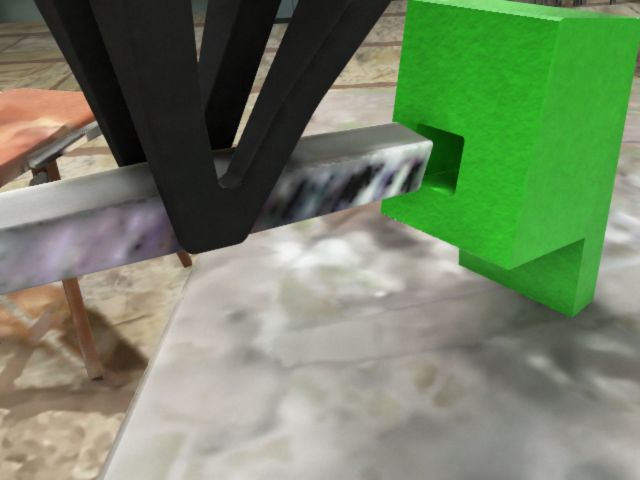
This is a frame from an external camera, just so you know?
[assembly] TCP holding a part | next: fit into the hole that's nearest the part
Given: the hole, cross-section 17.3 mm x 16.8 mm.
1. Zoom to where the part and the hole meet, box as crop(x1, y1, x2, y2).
crop(220, 0, 470, 250)
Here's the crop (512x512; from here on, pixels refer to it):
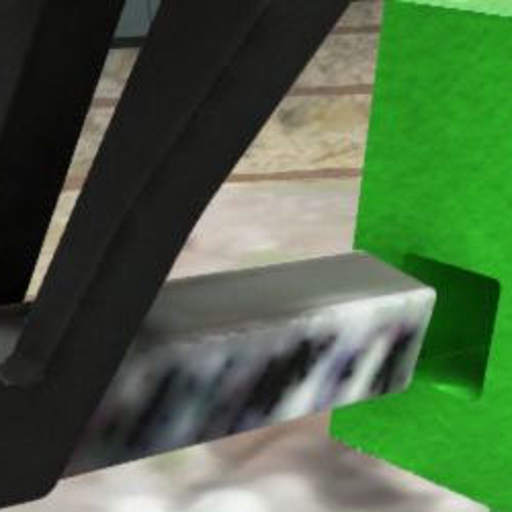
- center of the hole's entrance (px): (442, 327)
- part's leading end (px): (387, 319)
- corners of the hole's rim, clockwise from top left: (404, 250), (502, 280), (480, 405), (387, 369)
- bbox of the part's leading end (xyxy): [337, 246, 443, 392]
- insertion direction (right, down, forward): [0.74, -0.21, 0.63]
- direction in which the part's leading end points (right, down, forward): [0.74, -0.22, 0.63]
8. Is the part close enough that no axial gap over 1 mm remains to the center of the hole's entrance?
no
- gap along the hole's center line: 4.7 mm
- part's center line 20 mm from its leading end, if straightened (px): (285, 339)
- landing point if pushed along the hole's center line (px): (410, 314)
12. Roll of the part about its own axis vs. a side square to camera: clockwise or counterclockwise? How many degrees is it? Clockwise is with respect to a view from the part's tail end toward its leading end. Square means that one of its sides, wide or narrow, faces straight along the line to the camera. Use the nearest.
34° clockwise
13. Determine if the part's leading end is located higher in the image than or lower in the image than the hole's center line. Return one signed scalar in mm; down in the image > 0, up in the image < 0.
-2.6
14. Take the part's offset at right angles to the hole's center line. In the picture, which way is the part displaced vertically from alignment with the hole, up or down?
Up
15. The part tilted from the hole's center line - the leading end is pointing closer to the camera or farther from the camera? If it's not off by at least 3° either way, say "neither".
neither
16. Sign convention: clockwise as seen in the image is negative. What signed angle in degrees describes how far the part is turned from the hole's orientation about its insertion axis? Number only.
-9
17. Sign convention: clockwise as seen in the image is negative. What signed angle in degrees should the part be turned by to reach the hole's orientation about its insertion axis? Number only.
9
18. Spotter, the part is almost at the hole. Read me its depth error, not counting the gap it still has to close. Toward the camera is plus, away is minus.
-5.2 mm
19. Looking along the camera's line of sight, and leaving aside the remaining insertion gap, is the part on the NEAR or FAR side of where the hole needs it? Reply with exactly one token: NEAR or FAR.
FAR
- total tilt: 1°
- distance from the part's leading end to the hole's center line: 5.8 mm
